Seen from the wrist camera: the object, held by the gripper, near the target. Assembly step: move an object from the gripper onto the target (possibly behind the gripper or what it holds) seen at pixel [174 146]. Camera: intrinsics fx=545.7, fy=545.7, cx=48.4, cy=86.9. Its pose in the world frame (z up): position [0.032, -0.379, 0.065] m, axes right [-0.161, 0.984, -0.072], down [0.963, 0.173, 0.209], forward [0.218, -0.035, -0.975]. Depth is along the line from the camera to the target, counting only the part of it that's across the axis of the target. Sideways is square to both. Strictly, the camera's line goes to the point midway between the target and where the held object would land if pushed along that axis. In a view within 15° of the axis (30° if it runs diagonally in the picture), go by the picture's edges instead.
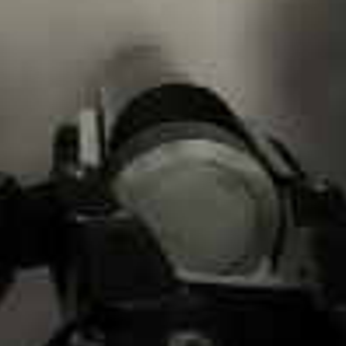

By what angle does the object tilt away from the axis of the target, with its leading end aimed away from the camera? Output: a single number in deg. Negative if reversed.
-4
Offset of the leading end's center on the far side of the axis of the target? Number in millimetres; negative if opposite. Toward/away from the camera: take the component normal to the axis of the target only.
+0.1
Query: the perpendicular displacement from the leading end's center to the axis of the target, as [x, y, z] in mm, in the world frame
[-2.5, 3.6, 0.0]
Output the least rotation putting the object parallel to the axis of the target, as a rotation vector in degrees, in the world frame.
[2, -4, 0]
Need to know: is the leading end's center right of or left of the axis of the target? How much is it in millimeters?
Left, 4.4 mm
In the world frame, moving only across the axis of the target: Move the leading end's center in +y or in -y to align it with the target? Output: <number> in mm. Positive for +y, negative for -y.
+3.6
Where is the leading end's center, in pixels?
(179, 197)
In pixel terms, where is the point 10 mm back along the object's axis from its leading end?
(187, 217)
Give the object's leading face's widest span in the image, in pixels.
166 px
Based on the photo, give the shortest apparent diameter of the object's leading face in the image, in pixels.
144 px
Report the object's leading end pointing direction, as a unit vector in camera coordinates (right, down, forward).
[0.06, -0.28, 0.96]
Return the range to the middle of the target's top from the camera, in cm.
17.6 cm
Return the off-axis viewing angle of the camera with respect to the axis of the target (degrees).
20°
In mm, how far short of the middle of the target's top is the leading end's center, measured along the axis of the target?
Unclear from this far: probably 32 to 50 mm. A closer look would settle it.
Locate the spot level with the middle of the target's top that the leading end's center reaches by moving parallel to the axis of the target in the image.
(161, 152)
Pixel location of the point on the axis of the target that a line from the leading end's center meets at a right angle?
(196, 190)
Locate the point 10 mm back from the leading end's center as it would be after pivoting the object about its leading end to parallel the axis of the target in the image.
(186, 214)
